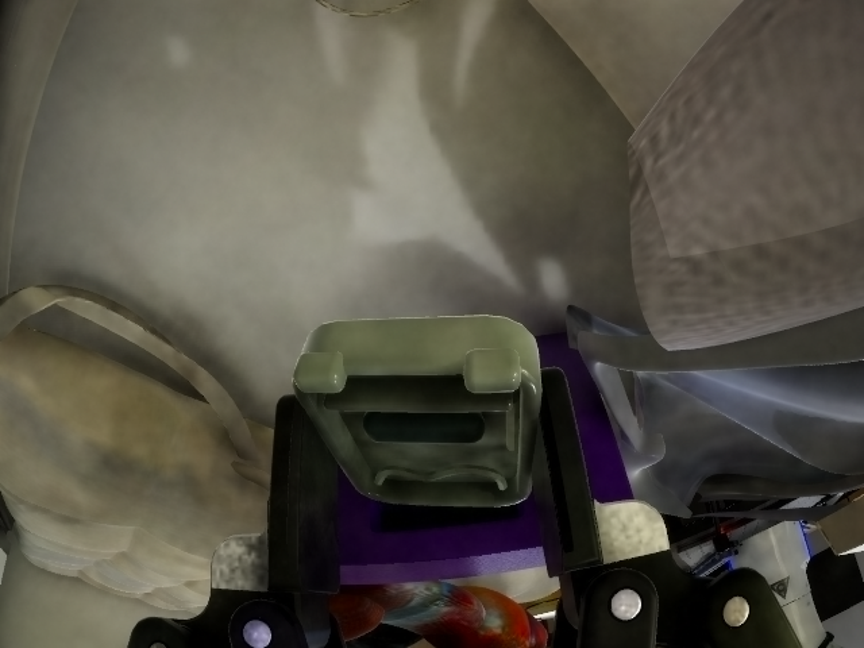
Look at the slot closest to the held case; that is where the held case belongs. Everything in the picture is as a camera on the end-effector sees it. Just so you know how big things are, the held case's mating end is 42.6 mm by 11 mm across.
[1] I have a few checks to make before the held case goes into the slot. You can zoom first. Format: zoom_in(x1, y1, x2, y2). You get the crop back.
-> zoom_in(300, 318, 630, 648)
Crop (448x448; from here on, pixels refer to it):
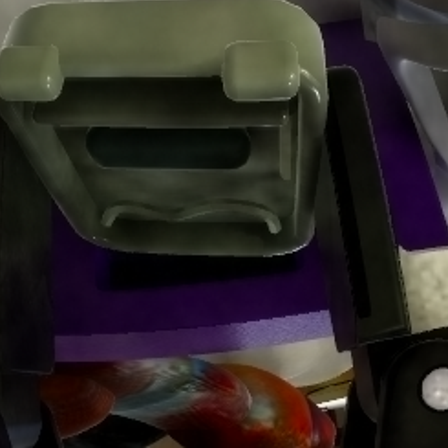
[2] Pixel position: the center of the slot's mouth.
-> (197, 256)
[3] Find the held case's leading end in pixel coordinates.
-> (199, 231)
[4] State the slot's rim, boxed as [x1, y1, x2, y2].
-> [95, 216, 305, 291]
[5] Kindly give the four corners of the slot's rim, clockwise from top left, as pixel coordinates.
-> (95, 238), (296, 216), (305, 269), (95, 291)
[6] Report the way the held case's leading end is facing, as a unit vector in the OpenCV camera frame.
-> [0.13, 0.71, 0.69]
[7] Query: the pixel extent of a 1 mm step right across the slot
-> 4.8
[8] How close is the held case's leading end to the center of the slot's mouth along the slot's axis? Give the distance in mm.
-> 14.3 mm
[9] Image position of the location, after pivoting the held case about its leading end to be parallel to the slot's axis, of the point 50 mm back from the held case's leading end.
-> (166, 75)
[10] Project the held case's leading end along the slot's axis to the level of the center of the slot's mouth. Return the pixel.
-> (205, 256)
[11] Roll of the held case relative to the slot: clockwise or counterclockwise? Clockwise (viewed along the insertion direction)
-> Clockwise
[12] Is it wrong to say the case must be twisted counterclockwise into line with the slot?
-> No
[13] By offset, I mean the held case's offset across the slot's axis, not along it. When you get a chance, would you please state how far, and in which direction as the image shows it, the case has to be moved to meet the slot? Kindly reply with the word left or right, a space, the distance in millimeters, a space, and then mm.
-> left 1.6 mm
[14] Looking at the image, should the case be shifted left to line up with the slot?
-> Yes
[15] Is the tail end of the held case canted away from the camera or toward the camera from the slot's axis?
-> Away
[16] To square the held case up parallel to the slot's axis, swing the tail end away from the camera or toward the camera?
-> Toward
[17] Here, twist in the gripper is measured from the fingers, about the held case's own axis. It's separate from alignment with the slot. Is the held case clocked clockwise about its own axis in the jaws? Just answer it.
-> Yes
